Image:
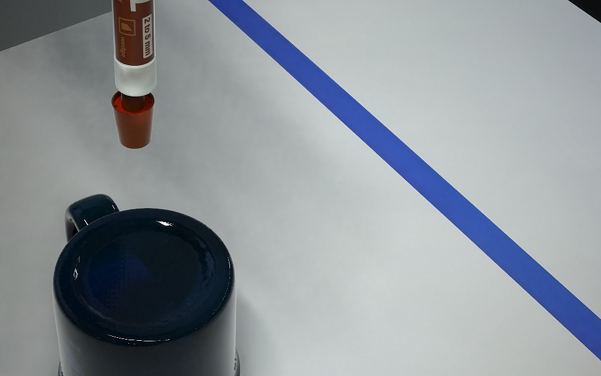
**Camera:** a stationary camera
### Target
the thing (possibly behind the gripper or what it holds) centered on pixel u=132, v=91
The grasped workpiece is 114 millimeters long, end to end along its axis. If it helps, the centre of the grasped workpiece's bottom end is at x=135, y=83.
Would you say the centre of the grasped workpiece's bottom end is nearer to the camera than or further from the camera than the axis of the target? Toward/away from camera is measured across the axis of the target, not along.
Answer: nearer

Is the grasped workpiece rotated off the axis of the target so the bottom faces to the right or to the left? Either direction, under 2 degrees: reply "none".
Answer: none
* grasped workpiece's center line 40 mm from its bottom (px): x=133, y=8
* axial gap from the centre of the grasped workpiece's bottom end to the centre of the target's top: 0.7 cm
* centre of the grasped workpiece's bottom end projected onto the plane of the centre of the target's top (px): x=136, y=95
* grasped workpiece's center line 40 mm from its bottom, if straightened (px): x=131, y=7
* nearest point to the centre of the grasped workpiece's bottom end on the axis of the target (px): x=131, y=79
